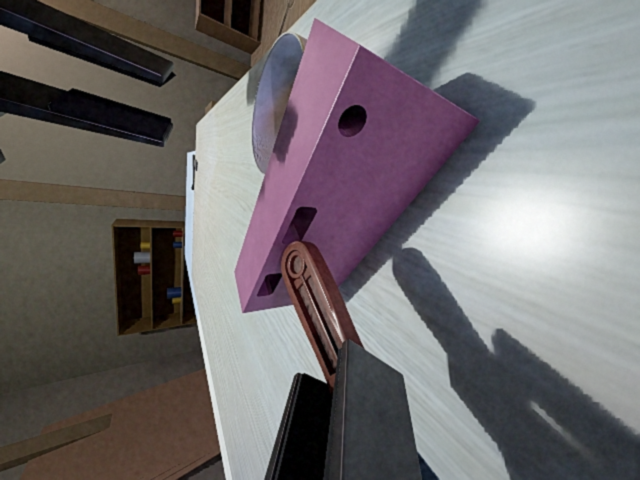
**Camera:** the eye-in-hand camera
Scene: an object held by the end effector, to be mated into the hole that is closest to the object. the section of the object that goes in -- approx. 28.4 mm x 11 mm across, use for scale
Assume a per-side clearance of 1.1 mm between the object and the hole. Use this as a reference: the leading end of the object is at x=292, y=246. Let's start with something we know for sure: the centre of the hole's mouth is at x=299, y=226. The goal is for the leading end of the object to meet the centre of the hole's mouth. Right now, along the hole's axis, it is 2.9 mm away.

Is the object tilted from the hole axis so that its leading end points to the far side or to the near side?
Near side

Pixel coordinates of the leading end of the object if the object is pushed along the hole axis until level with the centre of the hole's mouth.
x=291, y=243

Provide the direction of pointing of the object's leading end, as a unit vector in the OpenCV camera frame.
[-0.40, -0.75, 0.52]

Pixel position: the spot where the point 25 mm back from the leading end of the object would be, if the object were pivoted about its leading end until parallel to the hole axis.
x=306, y=280

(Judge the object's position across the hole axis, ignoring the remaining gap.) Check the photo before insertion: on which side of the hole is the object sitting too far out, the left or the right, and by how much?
The left, 8.0 mm

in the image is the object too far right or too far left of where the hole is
too far left

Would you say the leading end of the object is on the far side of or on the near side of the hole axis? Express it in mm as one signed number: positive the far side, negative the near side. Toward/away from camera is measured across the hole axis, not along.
12.0

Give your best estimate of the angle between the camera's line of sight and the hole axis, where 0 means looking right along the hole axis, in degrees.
50.9 degrees

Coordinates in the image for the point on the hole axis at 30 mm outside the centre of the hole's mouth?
x=317, y=268

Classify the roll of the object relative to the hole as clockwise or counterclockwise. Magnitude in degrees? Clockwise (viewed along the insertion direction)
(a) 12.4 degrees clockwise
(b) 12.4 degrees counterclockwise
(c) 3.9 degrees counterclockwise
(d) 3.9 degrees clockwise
a

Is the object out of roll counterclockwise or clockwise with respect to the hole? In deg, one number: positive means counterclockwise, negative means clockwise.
-12.4

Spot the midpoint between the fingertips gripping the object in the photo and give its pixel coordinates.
x=345, y=376

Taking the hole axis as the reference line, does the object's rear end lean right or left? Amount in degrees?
Right, 1.7 degrees

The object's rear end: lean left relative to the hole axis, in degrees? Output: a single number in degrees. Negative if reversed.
-1.7

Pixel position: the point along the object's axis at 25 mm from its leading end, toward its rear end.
x=308, y=280

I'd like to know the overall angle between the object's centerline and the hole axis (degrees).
2.8 degrees
